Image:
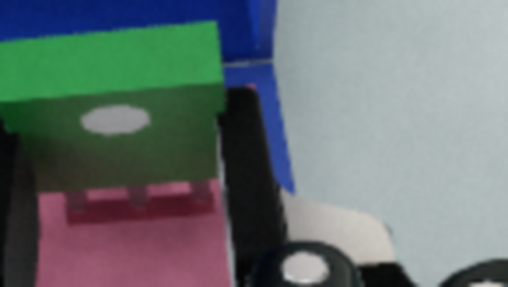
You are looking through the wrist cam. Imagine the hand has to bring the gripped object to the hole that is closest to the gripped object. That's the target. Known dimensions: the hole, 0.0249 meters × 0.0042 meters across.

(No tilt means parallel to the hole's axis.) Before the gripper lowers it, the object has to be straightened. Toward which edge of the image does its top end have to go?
Right

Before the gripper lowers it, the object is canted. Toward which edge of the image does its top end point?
Left
